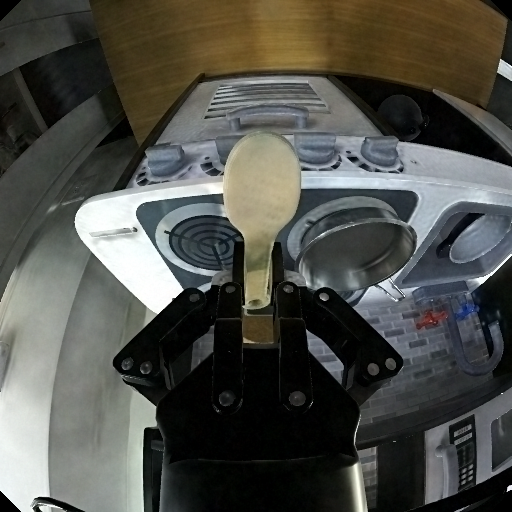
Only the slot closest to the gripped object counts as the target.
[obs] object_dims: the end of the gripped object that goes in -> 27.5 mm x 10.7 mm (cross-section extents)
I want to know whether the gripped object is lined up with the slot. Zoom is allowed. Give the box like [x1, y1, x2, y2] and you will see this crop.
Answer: [200, 210, 310, 320]
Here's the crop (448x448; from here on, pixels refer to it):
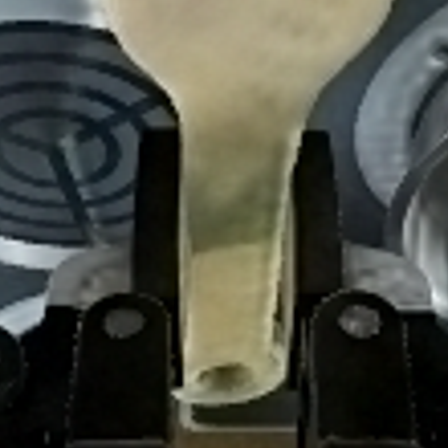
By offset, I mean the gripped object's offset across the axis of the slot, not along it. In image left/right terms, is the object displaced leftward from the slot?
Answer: Yes
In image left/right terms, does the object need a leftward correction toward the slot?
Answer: No
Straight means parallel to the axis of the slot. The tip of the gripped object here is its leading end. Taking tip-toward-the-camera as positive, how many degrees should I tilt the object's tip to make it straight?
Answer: -4 degrees
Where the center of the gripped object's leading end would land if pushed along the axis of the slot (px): (222, 388)
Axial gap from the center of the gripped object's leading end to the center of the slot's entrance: 0.8 mm
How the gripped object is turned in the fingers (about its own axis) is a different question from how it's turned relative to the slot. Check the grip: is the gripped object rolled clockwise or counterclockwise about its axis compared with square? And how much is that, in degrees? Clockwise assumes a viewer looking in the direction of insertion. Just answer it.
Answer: 7° counterclockwise
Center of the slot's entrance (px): (259, 397)
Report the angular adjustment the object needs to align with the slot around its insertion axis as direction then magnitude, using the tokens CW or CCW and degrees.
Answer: CW 7
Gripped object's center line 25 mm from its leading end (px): (225, 332)
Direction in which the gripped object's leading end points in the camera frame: [-0.04, 0.62, 0.78]
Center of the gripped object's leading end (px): (222, 387)
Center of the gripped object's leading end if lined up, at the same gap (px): (259, 396)
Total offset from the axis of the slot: 8.8 mm
